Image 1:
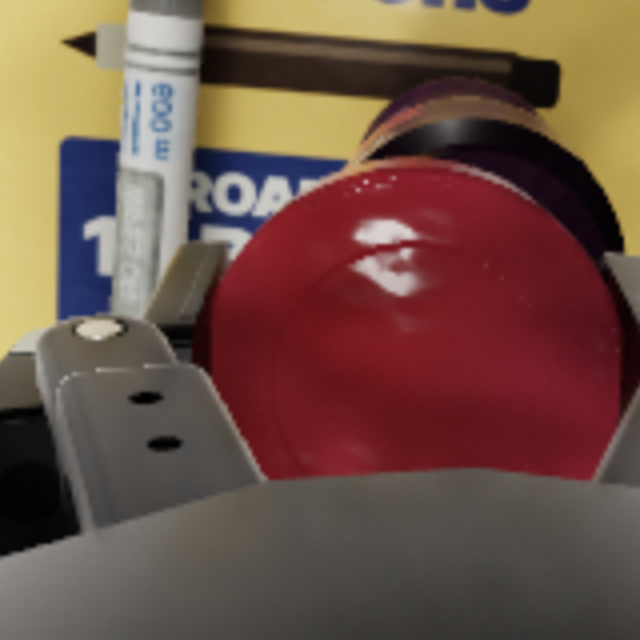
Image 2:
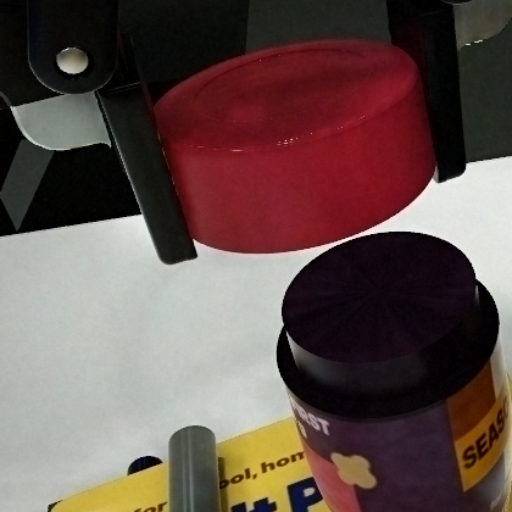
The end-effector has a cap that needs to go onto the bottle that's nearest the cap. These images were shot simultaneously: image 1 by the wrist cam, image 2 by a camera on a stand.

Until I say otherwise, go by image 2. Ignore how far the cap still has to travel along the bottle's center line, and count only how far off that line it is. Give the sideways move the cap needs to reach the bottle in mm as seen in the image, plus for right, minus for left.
+8.6 mm
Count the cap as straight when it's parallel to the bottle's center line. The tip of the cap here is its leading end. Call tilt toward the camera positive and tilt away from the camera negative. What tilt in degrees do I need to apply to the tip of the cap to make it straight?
-5°
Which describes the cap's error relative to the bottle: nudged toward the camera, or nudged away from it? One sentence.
It's nudged toward the camera.
